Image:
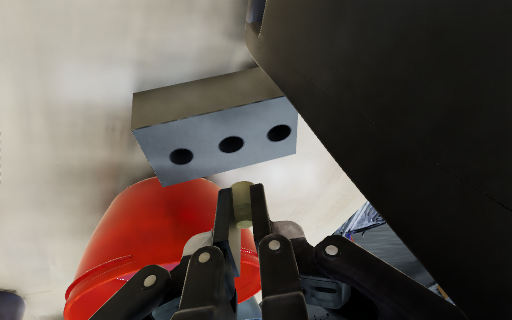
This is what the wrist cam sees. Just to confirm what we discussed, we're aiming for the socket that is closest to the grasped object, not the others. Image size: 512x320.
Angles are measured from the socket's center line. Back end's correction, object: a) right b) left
a
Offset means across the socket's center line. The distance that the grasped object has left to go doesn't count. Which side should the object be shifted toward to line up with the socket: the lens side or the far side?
the far side
